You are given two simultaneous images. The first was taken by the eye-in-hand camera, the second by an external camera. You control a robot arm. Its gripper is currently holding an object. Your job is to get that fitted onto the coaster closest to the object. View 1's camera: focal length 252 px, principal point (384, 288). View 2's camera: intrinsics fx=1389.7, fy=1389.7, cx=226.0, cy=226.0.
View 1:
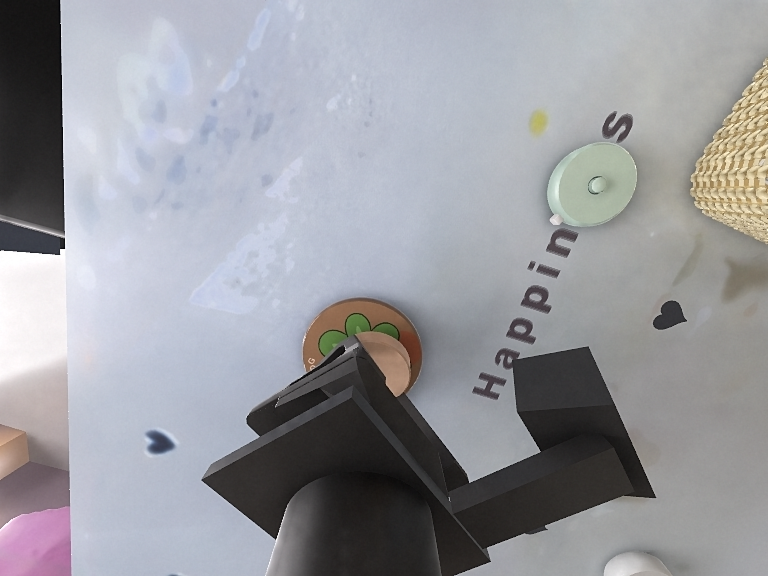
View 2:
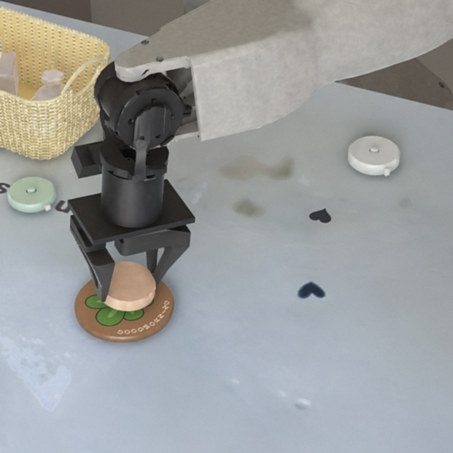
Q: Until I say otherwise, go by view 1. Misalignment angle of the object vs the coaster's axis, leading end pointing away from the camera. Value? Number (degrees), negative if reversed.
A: -7
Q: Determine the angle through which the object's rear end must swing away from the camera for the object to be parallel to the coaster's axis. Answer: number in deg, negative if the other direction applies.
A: -7
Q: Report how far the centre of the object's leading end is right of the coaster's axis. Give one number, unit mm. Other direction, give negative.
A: +9.7
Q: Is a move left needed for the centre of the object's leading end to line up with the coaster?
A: yes
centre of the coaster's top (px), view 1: (361, 358)
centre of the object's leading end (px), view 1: (373, 362)
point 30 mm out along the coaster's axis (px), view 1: (355, 380)
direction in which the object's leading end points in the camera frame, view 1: [0.07, -0.35, 0.93]
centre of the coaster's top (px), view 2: (124, 302)
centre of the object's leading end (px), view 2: (125, 291)
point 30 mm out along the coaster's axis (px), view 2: (122, 279)
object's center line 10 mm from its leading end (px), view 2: (126, 283)
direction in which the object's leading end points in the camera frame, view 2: [-0.12, 0.73, 0.67]
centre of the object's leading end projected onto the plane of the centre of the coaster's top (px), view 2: (126, 295)
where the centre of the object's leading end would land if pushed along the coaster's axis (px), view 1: (373, 358)
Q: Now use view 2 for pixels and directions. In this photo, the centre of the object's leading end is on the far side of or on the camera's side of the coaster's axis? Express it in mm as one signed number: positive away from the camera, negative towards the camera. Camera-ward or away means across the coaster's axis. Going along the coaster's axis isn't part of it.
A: +9.6
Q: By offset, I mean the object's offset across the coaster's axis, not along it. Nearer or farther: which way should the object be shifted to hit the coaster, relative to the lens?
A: Nearer
